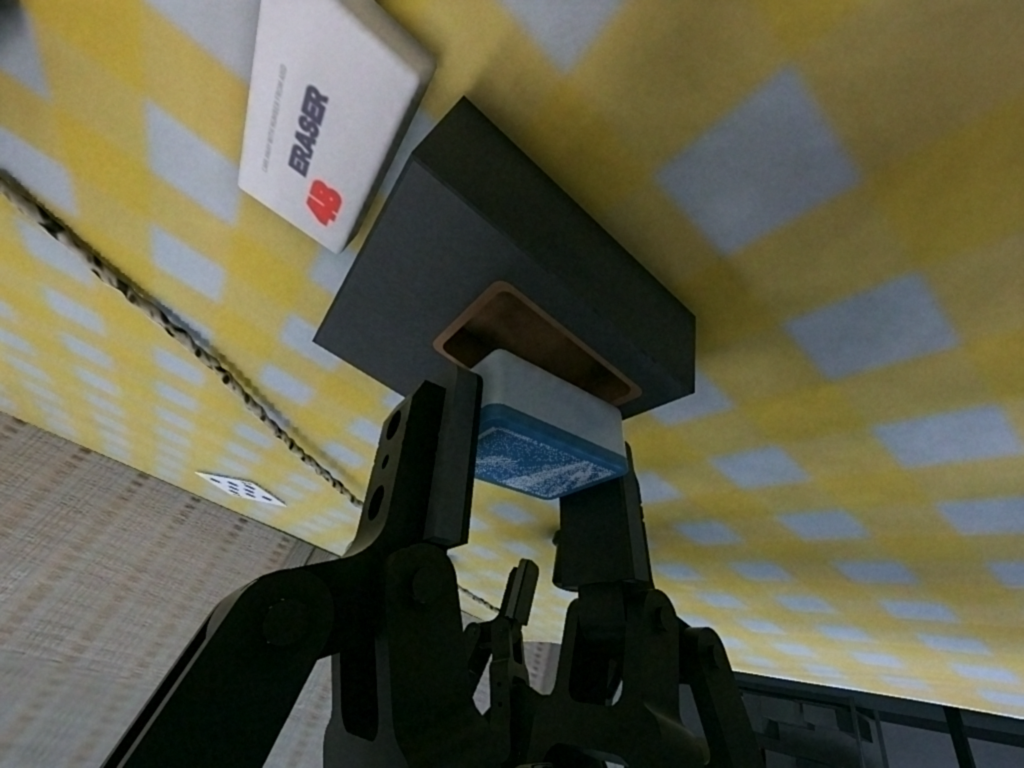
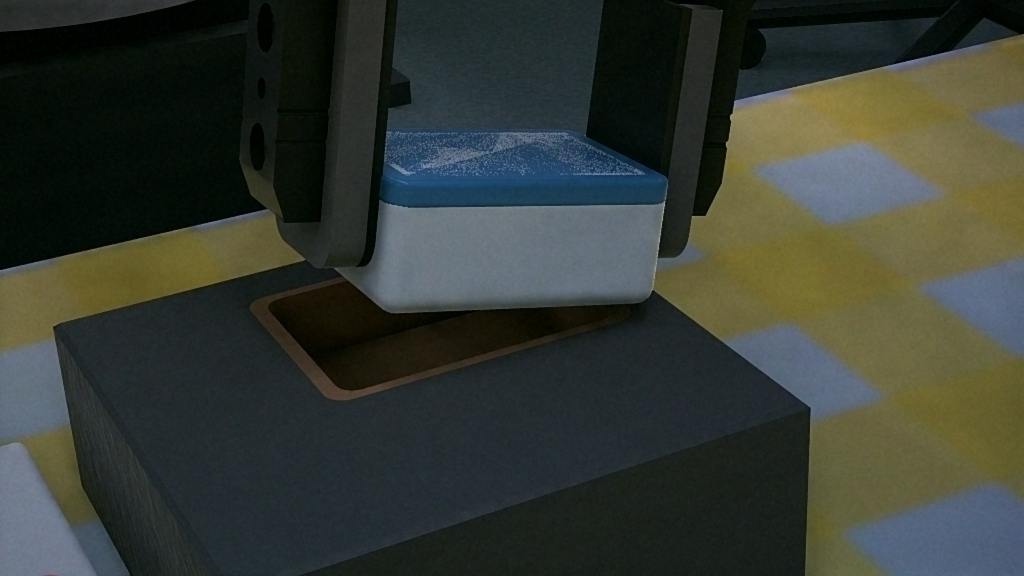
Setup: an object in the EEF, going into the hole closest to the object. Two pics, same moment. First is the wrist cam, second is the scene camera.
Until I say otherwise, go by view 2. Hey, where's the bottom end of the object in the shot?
(477, 279)
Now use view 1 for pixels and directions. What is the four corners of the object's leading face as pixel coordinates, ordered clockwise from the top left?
(431, 396), (498, 342), (622, 406), (547, 443)
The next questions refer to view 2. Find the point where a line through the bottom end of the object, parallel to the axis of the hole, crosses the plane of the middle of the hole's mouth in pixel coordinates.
(480, 316)
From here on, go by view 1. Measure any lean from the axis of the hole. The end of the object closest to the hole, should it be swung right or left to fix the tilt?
It should be swung right.
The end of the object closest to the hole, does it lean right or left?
It leans left.
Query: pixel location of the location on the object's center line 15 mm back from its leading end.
(526, 453)
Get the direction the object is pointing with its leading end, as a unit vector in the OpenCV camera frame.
[0.04, -0.83, 0.56]
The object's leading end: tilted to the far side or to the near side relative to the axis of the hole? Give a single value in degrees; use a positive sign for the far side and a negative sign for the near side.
-1
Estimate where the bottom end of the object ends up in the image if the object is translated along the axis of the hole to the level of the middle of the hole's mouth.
(532, 384)
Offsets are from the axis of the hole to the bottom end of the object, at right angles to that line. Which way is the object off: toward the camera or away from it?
Away from the camera, 7 mm.
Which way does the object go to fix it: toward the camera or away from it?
Toward the camera, 7 mm.
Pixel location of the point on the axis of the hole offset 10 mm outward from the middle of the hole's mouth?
(524, 398)
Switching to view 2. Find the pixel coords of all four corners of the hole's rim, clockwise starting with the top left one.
(262, 303), (518, 235), (618, 315), (343, 394)
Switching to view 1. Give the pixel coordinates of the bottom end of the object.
(527, 401)
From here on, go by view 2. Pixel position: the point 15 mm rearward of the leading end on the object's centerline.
(488, 179)
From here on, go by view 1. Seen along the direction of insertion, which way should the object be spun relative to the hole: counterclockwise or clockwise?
It should be spun counterclockwise.
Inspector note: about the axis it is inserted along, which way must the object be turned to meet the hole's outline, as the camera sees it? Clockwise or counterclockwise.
counterclockwise
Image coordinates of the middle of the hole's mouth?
(533, 368)
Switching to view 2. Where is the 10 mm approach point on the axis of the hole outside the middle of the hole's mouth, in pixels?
(433, 248)
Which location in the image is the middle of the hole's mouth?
(437, 308)
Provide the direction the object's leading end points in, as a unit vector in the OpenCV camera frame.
[-0.11, 0.95, 0.29]
